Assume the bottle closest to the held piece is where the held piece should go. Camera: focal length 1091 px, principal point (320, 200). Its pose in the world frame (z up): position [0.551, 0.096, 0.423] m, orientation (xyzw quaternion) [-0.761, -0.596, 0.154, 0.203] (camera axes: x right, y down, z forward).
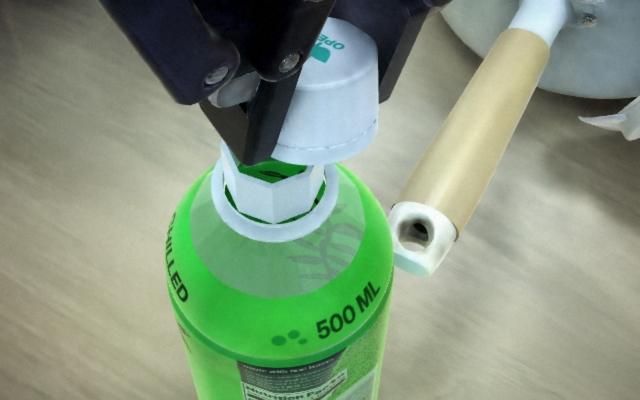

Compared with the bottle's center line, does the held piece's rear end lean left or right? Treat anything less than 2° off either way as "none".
none
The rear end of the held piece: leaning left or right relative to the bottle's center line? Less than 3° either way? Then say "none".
none
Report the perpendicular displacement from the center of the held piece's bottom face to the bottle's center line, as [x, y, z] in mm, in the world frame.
[-3.6, -8.9, 0.0]
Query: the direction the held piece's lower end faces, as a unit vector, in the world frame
[0.35, -0.05, -0.94]
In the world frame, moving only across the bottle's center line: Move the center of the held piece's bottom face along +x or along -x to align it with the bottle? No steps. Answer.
-x
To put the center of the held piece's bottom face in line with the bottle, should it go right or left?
Left
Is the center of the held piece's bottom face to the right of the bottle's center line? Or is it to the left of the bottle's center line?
Right
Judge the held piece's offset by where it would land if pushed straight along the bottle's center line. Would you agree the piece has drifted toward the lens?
Yes
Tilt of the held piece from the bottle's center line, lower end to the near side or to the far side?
Near side
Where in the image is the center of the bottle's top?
(272, 143)
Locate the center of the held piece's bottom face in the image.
(312, 126)
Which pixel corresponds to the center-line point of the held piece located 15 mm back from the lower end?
(310, 71)
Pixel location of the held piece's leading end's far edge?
(311, 89)
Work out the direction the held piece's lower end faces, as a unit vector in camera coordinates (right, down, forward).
[0.03, 0.77, 0.64]
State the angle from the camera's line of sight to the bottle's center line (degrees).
33°
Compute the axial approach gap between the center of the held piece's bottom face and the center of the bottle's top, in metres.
0.010 m
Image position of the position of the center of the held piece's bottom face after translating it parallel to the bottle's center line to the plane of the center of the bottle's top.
(312, 149)
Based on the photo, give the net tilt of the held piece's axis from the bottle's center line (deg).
21°
